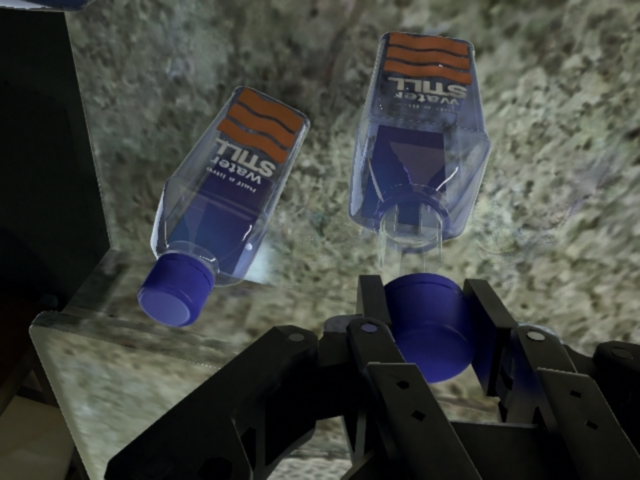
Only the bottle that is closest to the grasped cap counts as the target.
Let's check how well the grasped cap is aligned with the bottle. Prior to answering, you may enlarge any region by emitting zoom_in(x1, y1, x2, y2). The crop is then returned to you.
zoom_in(320, 200, 500, 380)
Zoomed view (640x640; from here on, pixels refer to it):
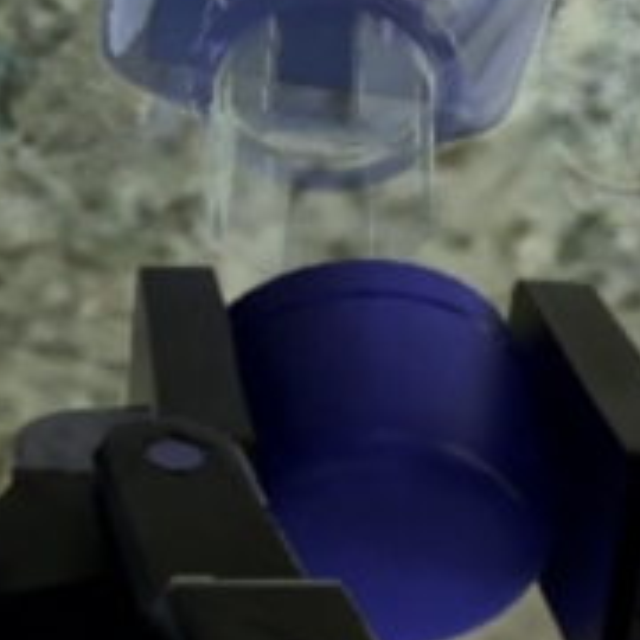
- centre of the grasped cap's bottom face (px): [351, 376]
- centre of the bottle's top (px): [318, 207]
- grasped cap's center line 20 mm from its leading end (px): [376, 542]
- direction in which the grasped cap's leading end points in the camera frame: [0.05, -0.63, 0.77]
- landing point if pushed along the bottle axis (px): [356, 206]
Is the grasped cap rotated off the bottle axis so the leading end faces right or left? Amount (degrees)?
left, 8°
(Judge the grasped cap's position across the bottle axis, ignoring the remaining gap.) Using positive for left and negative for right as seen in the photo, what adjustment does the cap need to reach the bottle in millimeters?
+4.1 mm
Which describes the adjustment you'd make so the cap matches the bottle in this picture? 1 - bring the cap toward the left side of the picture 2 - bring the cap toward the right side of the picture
1
